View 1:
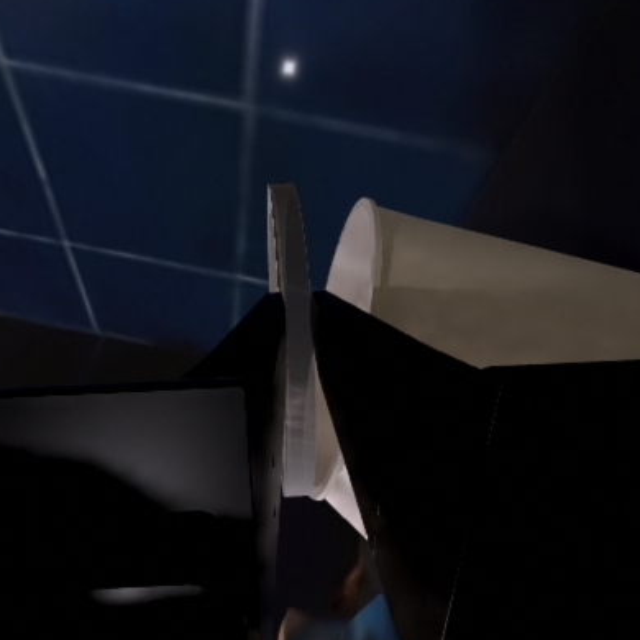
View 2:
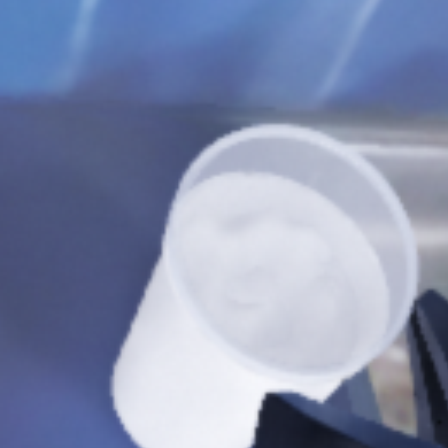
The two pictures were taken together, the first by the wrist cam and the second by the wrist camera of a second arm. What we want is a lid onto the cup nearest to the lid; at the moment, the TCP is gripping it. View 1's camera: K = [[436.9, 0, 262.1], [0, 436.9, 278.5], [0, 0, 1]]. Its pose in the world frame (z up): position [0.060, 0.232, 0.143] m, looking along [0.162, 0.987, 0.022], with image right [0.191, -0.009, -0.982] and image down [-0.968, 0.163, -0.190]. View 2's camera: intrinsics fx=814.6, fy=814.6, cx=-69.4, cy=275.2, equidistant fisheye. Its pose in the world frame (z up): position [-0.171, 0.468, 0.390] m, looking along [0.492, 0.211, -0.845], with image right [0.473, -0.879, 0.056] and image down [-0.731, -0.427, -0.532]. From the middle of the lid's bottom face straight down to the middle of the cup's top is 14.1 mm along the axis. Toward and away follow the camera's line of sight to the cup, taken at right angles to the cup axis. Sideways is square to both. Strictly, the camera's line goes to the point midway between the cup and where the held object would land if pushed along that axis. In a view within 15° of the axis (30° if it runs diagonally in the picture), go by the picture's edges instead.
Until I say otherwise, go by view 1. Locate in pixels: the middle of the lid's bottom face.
(296, 332)

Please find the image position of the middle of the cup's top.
(331, 341)

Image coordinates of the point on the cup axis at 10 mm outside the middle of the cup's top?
(306, 336)

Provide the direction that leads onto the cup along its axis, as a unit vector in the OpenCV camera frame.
[0.98, 0.19, -0.02]

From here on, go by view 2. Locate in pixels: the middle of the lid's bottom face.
(294, 250)

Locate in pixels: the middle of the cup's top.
(282, 270)

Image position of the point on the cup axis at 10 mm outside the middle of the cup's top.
(291, 257)

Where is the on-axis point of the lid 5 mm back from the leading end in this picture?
(298, 246)

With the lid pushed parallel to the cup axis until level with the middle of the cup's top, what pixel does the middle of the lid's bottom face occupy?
(281, 268)

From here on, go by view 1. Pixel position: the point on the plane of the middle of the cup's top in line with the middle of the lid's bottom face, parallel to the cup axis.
(331, 339)

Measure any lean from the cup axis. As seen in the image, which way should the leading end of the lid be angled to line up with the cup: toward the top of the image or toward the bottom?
bottom

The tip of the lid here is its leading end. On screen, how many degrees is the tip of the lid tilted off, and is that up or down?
13.7°, up

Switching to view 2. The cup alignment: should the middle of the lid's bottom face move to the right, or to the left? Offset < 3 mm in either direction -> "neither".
neither

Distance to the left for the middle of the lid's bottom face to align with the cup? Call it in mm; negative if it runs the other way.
-0.8

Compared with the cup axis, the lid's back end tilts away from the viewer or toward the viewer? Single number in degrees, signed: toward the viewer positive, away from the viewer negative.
13.4

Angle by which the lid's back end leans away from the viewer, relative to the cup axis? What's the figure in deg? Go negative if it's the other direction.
-13.4
